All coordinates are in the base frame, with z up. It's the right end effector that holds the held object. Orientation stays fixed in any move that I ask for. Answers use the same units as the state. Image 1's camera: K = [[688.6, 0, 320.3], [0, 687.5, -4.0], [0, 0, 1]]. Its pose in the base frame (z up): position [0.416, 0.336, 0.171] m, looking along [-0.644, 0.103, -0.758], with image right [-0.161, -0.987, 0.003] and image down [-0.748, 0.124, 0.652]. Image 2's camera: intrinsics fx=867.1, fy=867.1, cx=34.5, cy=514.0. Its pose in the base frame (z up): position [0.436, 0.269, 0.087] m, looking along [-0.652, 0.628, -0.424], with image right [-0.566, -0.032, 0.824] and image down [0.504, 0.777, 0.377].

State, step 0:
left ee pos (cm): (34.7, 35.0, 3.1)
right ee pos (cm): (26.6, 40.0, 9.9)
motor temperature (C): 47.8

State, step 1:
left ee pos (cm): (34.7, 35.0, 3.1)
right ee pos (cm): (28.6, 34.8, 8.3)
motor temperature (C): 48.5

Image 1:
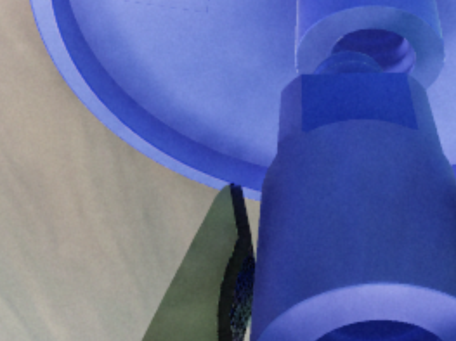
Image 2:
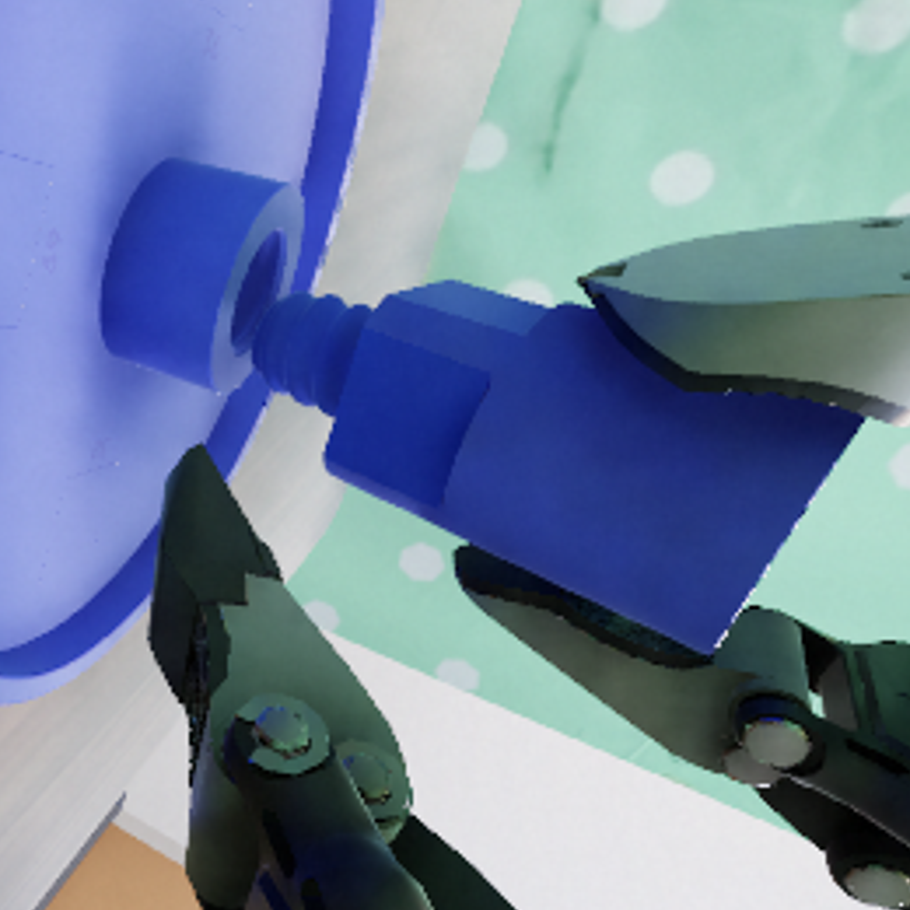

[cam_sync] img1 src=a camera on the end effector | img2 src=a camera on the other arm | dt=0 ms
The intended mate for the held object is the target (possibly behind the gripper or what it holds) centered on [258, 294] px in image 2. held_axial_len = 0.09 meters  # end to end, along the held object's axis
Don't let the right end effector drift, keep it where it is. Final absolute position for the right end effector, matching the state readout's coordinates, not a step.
(28.6, 34.8, 8.3)
